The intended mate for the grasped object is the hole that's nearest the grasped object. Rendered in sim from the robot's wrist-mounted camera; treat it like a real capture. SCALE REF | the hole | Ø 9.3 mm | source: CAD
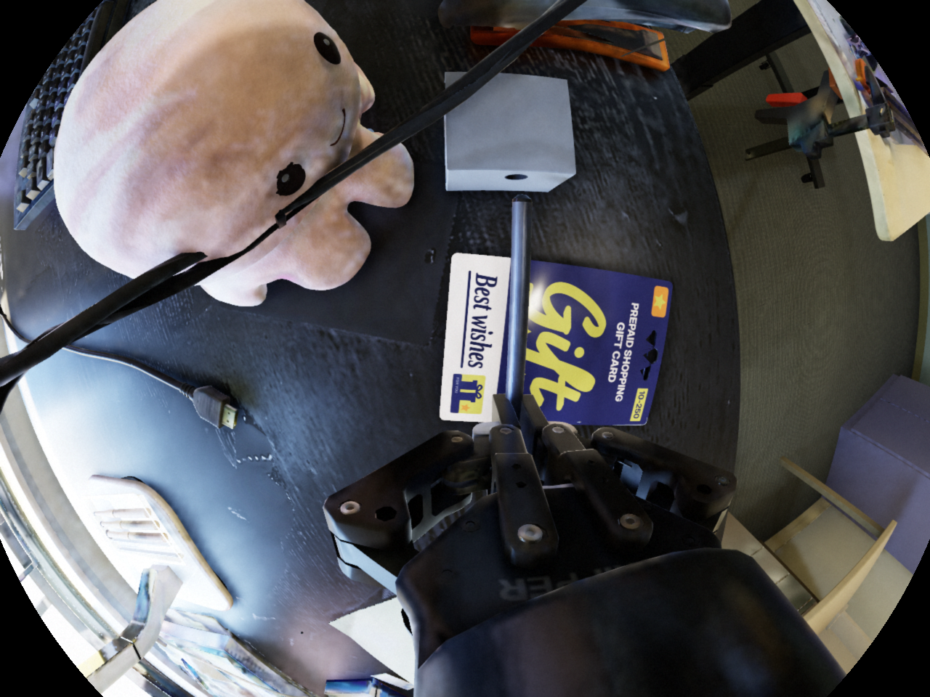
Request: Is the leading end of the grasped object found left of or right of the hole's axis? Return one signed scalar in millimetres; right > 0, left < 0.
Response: 2

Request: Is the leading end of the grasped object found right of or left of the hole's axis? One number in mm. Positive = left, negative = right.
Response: -2

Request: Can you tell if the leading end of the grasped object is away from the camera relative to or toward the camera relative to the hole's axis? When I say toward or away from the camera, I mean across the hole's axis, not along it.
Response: Toward

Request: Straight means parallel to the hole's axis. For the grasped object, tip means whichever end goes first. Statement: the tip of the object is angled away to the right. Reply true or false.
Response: true

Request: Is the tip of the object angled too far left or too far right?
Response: Too far right

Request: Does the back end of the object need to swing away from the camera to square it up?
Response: No

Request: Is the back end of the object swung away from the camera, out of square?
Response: Yes

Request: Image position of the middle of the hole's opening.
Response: (516, 177)

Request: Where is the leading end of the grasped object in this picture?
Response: (522, 194)

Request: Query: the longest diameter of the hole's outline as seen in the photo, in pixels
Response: 21 px

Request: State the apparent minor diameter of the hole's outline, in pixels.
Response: 5 px

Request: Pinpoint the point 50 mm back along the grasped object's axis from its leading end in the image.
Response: (519, 309)

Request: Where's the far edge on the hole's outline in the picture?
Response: (516, 179)

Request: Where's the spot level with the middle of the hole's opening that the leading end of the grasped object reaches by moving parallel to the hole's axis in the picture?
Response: (521, 172)

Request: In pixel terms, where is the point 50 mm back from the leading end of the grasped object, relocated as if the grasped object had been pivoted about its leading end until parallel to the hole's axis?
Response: (524, 311)

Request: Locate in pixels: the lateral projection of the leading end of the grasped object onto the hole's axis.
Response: (517, 197)

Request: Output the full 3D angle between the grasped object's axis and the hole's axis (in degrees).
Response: 5 degrees
